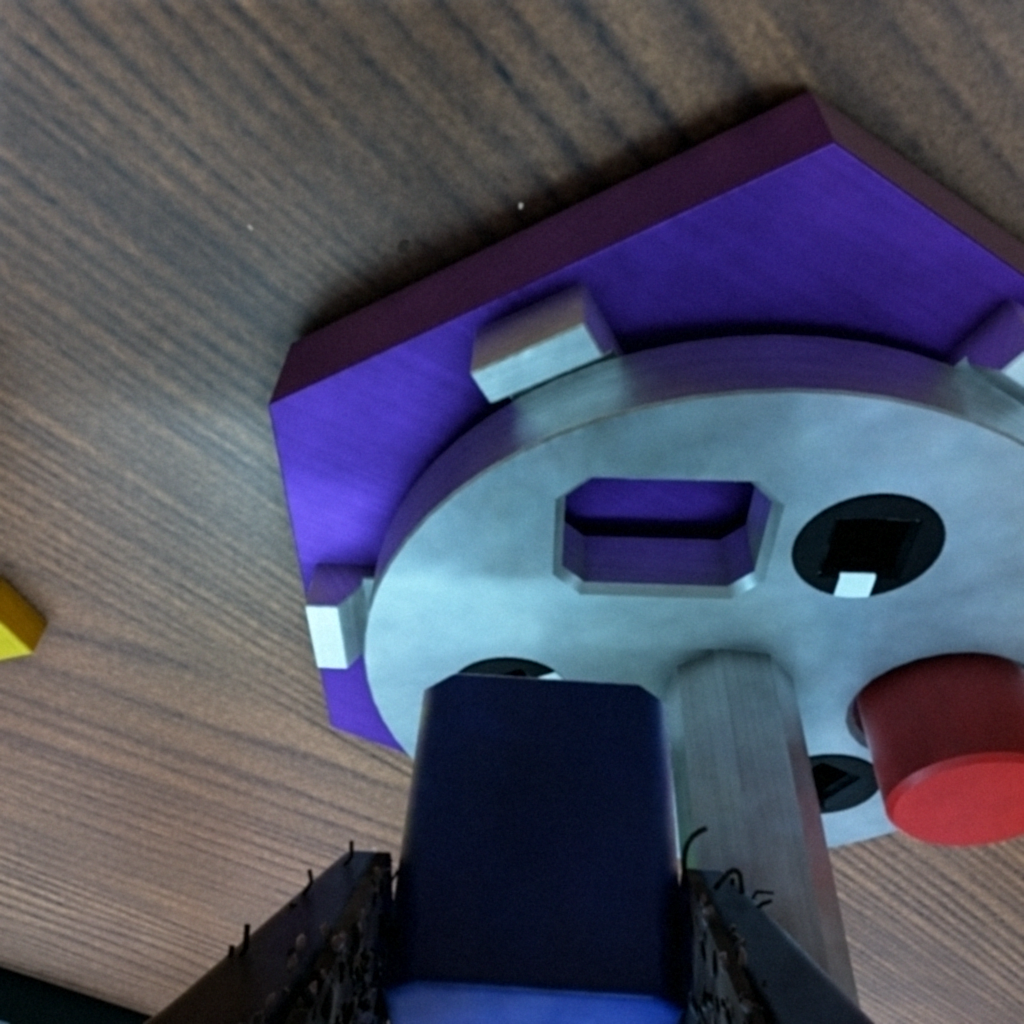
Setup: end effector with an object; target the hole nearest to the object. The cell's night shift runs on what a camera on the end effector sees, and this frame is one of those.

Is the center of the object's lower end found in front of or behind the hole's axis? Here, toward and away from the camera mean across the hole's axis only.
In front
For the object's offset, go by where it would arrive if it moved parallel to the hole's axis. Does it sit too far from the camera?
No.
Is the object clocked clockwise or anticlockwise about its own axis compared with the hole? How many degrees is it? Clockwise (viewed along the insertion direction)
Clockwise, 1.5 degrees
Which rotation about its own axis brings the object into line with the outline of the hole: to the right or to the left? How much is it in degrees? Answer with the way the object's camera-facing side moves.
Left, 1.5 degrees
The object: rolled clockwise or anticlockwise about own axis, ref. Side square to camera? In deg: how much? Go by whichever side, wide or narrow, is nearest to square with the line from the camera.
Clockwise, 1.3 degrees
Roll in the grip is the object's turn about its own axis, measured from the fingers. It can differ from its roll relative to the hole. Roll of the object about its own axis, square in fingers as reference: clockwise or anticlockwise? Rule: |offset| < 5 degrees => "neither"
neither
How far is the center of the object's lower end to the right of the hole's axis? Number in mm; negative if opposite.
-15.6
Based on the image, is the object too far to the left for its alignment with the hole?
Yes
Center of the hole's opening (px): (663, 541)
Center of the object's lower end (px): (542, 723)
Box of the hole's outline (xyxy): [556, 480, 777, 596]
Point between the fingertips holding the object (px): (535, 914)
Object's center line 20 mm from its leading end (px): (535, 898)
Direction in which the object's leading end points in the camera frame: [0.06, -0.70, 0.71]
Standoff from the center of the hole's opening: 30.5 mm
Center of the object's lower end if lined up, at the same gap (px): (682, 734)
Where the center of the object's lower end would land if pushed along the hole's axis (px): (547, 531)
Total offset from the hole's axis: 15.9 mm
